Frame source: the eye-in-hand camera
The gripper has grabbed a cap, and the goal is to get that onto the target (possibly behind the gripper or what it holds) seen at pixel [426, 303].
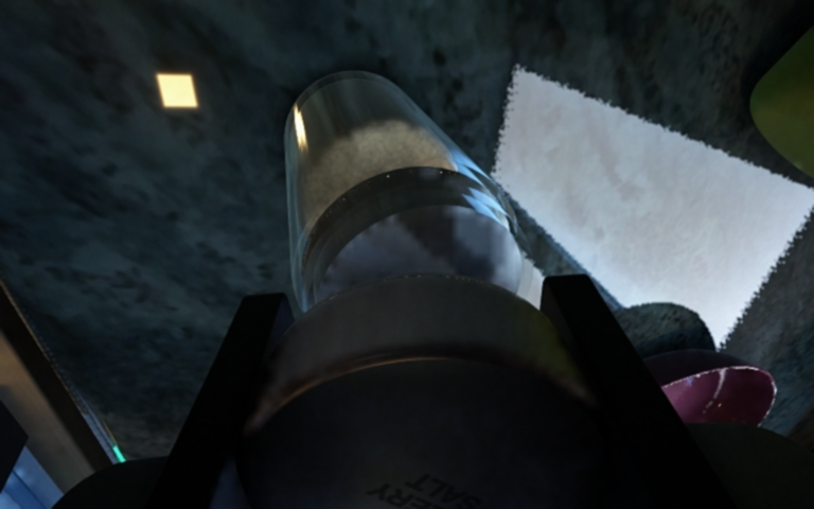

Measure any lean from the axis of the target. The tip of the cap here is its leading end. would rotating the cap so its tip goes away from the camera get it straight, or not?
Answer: no
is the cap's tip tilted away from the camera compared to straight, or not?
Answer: yes
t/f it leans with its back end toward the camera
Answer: true
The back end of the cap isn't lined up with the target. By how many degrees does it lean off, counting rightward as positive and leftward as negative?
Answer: -10.9°
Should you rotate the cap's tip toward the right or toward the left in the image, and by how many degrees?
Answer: Toward the left, 10.9°
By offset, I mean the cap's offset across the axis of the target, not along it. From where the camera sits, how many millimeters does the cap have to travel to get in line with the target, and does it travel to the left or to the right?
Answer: 6.7 mm, to the right
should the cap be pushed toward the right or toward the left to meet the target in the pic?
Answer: toward the right
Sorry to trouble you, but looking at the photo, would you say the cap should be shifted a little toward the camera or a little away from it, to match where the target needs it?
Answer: toward
